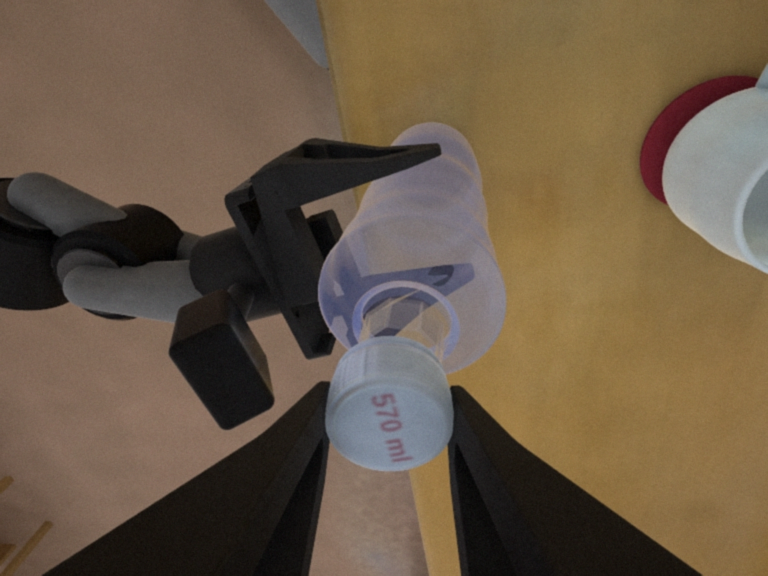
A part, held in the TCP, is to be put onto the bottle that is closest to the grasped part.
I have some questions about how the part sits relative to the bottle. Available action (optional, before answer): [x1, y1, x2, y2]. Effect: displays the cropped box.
[300, 280, 500, 480]
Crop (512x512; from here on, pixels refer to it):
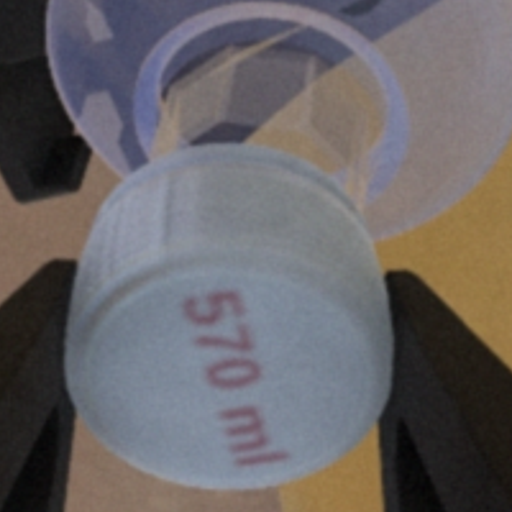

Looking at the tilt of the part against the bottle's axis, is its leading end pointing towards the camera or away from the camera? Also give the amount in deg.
4 degrees away

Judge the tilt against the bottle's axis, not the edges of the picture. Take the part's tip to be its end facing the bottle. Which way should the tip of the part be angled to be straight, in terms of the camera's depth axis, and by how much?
Toward the camera, 4°

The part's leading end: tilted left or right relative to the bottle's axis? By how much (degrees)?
6 degrees left

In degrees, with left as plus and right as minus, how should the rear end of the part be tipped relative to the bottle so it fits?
+6°

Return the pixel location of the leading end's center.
(229, 258)

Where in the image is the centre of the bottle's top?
(254, 205)

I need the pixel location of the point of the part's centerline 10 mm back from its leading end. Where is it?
(228, 321)

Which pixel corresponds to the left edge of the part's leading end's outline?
(88, 242)

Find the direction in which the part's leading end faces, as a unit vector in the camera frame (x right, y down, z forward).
[0.02, -0.46, 0.89]

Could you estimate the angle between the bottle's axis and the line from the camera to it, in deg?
40

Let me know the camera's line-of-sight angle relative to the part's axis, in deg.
40

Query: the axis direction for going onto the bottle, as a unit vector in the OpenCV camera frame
[0.13, -0.50, 0.86]

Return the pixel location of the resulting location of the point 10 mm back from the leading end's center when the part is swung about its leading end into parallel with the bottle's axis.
(218, 324)

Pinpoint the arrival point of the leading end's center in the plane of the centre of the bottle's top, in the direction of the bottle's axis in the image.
(239, 204)
